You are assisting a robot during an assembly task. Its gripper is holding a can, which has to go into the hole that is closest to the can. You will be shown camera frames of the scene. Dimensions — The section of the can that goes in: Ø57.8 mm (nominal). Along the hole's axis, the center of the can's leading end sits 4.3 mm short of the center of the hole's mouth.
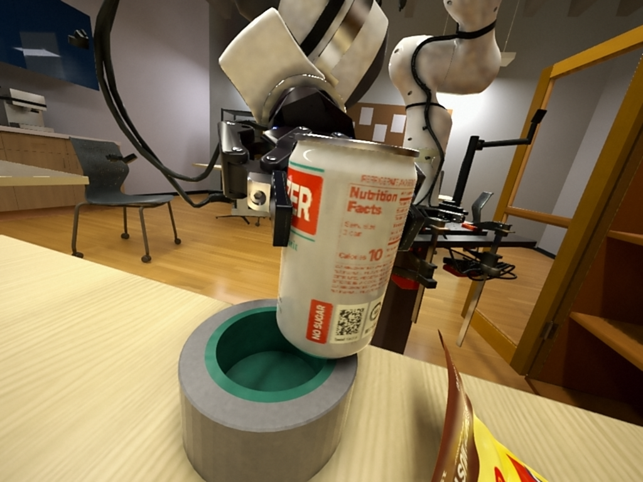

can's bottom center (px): [323, 327]
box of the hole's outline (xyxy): [216, 310, 328, 391]
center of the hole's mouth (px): [275, 342]
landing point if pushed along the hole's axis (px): [322, 333]
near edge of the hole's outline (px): [262, 391]
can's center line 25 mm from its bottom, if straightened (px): [329, 291]

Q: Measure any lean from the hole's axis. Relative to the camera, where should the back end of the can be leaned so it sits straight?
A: Away from the camera

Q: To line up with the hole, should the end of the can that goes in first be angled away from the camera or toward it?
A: toward

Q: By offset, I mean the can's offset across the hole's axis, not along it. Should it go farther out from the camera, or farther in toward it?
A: Farther in toward the camera, 11.9 mm.

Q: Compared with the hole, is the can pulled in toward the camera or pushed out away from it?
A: Pushed out
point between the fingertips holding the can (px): [353, 238]
